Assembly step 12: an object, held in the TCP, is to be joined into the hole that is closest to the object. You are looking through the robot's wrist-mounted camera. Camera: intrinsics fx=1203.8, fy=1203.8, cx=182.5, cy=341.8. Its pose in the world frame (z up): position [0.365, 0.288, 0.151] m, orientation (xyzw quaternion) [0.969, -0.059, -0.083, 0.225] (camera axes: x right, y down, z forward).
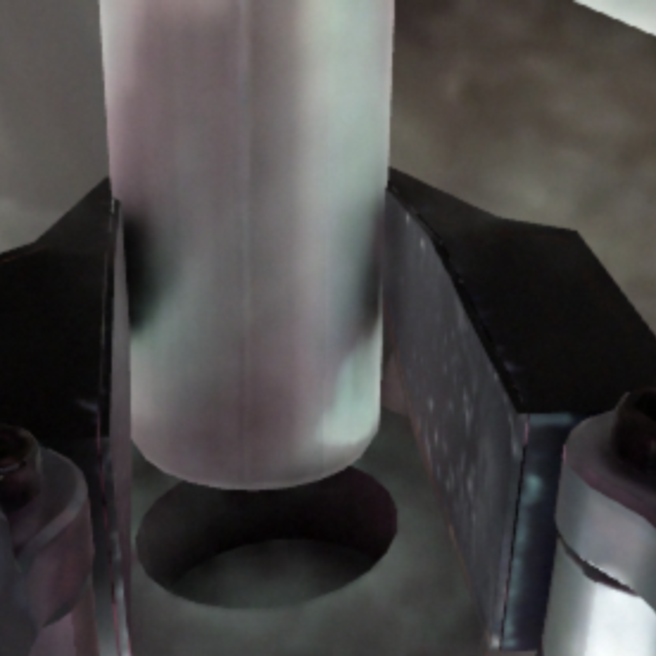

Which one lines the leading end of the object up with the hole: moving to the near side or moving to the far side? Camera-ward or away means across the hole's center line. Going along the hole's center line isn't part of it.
near side

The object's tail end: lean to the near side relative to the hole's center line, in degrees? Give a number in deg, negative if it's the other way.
-1

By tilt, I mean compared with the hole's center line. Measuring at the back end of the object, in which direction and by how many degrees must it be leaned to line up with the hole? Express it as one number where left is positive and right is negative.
+7°

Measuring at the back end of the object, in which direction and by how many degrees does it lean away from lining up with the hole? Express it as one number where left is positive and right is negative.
-7°

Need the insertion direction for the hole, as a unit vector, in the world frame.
[0.00, -1.00, 0.00]

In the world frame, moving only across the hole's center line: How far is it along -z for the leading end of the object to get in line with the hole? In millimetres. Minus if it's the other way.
-6.4

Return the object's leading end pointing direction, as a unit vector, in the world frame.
[-0.11, -0.99, 0.03]

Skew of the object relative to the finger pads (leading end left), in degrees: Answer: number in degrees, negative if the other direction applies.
1

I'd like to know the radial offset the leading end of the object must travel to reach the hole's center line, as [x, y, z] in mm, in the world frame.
[0.9, 0.0, 6.4]

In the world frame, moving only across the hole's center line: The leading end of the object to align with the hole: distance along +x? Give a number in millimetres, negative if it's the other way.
0.9
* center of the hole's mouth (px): (265,524)
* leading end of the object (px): (252,427)
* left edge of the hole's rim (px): (134,542)
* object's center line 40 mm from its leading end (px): (246,61)
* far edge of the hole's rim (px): (255,456)
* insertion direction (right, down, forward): [0.15, 0.89, 0.43]
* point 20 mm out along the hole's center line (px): (240,360)
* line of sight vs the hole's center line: 56°
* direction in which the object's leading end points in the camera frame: [0.04, 0.91, 0.42]
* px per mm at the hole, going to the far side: 5.3
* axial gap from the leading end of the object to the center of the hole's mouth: 8.5 mm
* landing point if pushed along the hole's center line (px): (261,492)
